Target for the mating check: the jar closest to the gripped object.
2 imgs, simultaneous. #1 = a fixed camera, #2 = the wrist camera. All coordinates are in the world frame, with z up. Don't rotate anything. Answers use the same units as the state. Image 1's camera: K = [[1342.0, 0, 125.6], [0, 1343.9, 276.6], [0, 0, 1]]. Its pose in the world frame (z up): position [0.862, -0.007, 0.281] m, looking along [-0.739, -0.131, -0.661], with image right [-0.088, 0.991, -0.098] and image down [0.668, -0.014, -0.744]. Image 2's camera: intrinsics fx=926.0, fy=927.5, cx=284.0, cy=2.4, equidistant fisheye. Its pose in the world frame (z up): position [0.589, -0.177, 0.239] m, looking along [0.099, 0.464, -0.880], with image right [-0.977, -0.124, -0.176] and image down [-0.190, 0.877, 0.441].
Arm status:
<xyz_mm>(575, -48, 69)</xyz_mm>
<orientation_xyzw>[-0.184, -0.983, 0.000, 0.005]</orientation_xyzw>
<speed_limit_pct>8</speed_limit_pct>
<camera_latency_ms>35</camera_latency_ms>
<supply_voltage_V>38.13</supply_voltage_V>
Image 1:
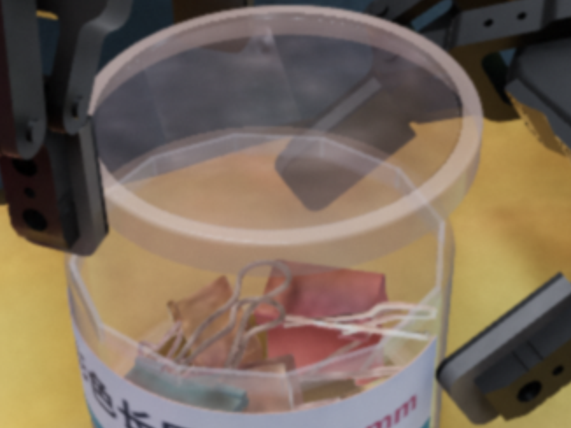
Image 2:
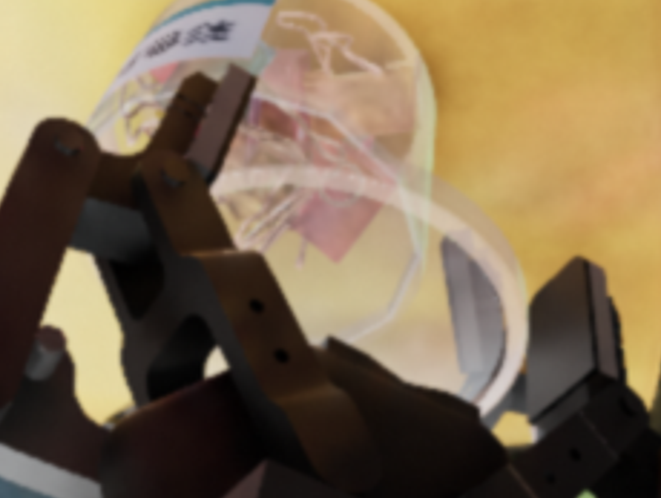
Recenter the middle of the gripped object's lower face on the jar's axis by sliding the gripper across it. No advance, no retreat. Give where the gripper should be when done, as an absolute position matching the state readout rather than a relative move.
(599, -53, 69)
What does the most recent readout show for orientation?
[-0.184, -0.983, 0.000, 0.005]
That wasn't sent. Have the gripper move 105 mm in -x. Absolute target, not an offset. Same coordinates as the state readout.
(470, -48, 69)
